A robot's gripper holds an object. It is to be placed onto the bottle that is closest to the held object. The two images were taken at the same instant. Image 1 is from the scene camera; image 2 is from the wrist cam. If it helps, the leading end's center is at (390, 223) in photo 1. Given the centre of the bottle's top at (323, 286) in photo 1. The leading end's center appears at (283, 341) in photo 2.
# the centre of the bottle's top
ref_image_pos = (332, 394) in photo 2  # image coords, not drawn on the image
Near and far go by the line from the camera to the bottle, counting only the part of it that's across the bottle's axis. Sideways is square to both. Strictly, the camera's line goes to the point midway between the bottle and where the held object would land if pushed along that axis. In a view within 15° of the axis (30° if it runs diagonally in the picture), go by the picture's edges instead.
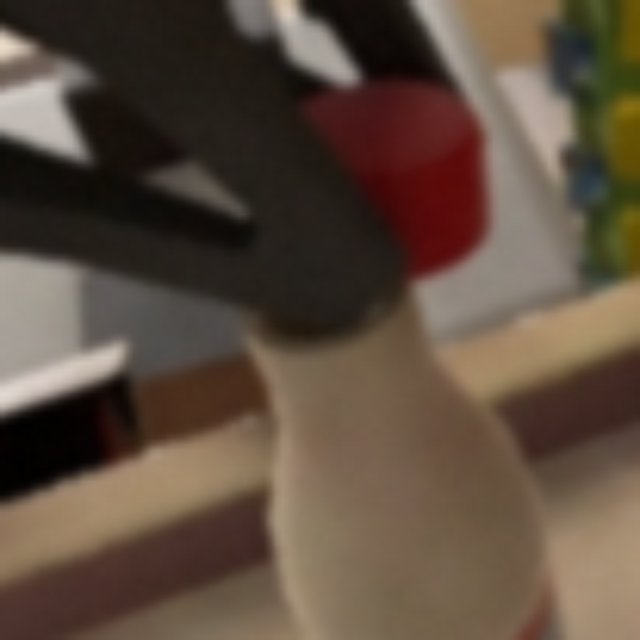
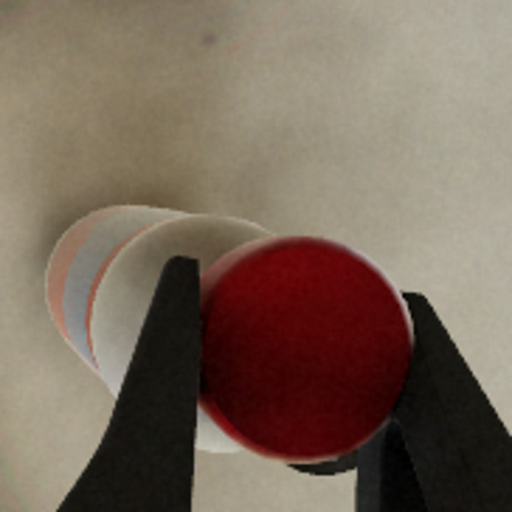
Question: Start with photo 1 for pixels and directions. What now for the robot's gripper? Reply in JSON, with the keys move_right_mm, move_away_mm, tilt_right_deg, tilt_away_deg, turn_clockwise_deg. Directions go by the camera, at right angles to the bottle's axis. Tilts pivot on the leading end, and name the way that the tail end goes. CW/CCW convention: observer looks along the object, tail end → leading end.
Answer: {"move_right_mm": -10.0, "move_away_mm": -3.8, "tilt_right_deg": -8, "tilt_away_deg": -6, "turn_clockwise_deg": 0}
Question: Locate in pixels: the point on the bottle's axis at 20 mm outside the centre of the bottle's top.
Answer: (278, 163)
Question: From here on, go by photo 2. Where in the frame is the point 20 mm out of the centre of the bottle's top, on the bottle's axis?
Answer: (402, 429)
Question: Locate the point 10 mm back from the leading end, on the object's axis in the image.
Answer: (300, 348)
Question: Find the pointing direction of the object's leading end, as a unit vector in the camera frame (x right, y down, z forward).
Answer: [-0.17, 0.01, 0.99]
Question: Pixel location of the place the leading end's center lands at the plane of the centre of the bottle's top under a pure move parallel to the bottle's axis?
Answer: (274, 338)
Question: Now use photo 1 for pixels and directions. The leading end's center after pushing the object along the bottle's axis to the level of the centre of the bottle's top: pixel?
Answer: (395, 242)
